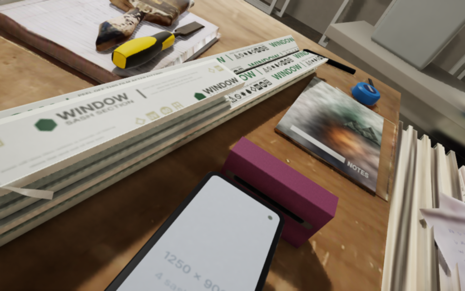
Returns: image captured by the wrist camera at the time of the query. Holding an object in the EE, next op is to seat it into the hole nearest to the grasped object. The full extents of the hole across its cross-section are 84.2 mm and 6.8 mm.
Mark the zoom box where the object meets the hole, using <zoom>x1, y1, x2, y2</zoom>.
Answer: <zoom>120, 71, 340, 291</zoom>
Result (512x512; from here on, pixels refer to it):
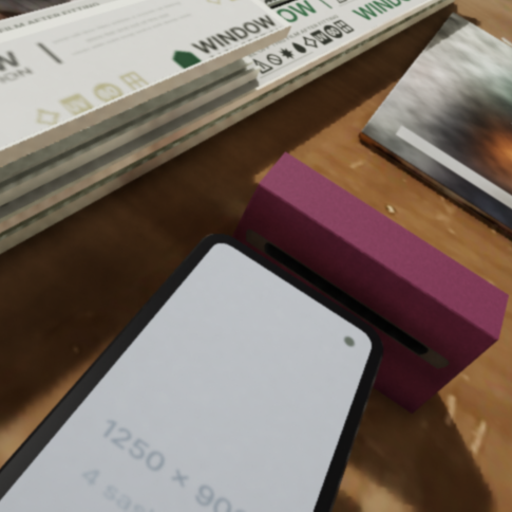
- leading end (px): [298, 283]
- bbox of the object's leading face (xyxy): [226, 233, 373, 333]
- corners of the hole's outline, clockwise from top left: [267, 241], [430, 349], [422, 357], [261, 250]
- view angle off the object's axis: 40.6°
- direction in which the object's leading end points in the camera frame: [0.37, -0.43, 0.82]
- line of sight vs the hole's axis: 47.0°
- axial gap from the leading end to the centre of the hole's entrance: 21 mm
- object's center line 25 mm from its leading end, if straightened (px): [271, 325]
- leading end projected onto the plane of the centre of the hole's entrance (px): [316, 253]
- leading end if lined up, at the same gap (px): [326, 330]

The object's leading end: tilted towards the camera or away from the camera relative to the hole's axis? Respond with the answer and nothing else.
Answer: away

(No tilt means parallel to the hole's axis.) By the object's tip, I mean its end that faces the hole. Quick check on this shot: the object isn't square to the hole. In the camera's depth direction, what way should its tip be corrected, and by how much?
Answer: Toward the camera, 7.3°

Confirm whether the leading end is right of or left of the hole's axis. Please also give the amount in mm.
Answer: 20 mm left

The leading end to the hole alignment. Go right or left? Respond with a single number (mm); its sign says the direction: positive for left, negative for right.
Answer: -20

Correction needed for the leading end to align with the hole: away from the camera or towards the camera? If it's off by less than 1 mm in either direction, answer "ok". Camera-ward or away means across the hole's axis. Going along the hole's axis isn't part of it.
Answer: away

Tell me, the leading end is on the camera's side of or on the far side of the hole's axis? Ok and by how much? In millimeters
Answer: 16 mm to the camera's side

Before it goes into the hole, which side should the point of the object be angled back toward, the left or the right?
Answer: It should be angled back toward the right.

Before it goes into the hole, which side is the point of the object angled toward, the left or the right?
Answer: It's angled toward the left.
